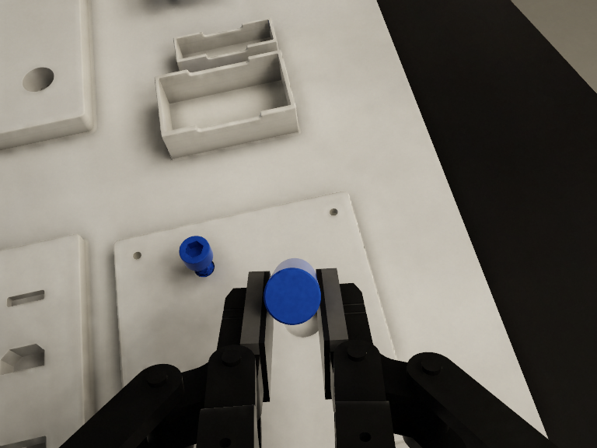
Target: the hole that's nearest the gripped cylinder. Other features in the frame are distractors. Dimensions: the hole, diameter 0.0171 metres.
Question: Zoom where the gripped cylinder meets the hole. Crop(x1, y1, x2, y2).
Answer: crop(180, 100, 470, 390)
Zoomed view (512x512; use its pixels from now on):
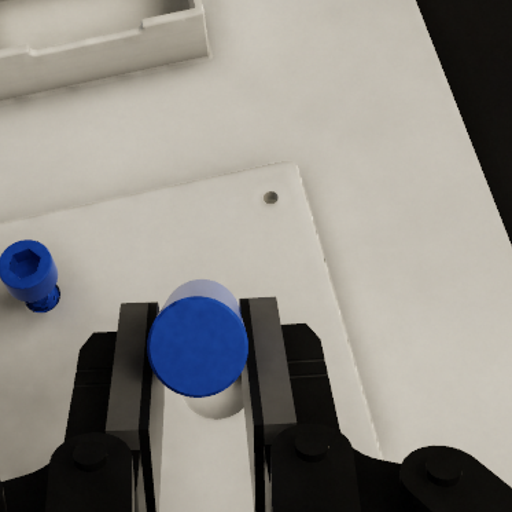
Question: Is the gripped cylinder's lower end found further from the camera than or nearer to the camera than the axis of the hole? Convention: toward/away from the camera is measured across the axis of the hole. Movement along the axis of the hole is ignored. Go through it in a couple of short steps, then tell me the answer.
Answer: Leading end at (201, 318), hole at (216, 383)
Gap along the axis ≈ 35.9 mm
Pushed straight in, it lands at (214, 377)
Its miss has a component of 6.3 px further from the camera
Scale that way ≈ 4.05 px/mm
Offset = 6.3 / 4.05 = 1.6 mm
Final answer: Further
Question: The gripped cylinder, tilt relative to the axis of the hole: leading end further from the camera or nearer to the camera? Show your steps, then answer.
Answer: Leading end at (201, 318)
30 mm back along its center line: (199, 334)
If it were straight, that would be at (188, 253)
The difference has a component of 72.6 px nearer to the camera
At about 5.12 px/mm, that's 72.6 / 5.12 = 14.2 mm
Its rear end leans asin(14.2 / 30) = 28° that way, so its leading end points further from the camera
Final answer: Further
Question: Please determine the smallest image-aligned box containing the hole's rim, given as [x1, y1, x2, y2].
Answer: [180, 348, 253, 418]
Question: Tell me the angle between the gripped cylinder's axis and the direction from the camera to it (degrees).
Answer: 5°
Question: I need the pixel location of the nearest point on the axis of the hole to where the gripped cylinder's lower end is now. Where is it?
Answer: (204, 324)
